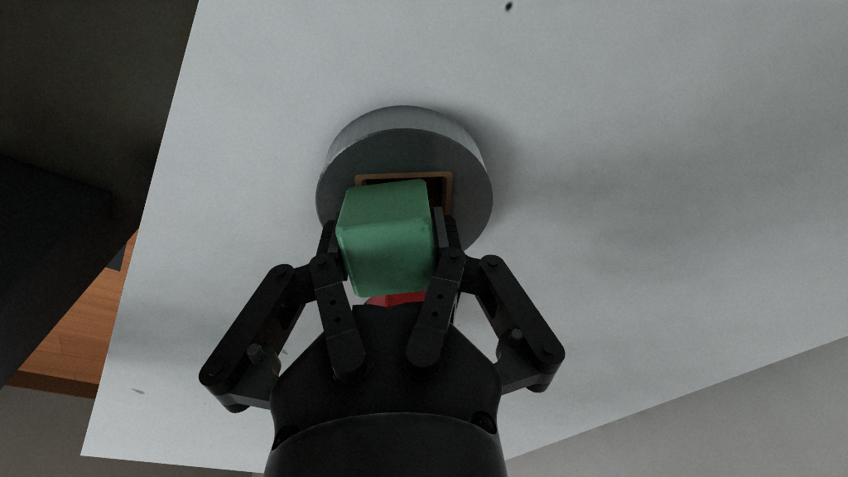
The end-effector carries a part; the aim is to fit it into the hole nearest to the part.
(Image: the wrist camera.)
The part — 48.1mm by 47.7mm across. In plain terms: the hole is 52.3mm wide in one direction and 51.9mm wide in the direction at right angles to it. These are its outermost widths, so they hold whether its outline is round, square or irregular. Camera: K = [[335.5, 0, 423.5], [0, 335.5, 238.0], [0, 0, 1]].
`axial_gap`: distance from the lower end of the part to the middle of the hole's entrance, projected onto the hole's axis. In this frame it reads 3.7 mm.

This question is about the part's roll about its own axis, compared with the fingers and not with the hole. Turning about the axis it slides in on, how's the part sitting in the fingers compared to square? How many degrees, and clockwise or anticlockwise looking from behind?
6 degrees anticlockwise
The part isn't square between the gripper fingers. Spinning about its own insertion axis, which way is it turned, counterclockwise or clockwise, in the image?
counterclockwise
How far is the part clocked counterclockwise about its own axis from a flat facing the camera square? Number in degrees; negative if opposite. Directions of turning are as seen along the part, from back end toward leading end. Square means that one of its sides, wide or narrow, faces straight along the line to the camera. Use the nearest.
11
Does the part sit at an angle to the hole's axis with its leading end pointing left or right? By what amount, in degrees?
1° right
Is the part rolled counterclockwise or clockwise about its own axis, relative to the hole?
Counterclockwise
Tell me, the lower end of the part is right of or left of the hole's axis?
Left
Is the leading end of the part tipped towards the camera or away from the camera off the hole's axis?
Away
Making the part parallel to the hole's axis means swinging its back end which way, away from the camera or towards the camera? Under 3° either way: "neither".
Away
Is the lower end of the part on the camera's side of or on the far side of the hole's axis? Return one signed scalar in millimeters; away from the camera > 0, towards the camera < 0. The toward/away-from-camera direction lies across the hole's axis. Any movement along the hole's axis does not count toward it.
0
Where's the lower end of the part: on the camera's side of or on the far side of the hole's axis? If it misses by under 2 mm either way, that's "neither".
neither
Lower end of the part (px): [392, 215]
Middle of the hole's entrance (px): [405, 212]
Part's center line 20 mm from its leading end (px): [391, 233]
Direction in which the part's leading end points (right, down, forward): [-0.05, -0.57, 0.82]
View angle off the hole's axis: 39°
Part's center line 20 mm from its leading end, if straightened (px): [391, 236]
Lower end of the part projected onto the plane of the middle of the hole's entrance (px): [392, 212]
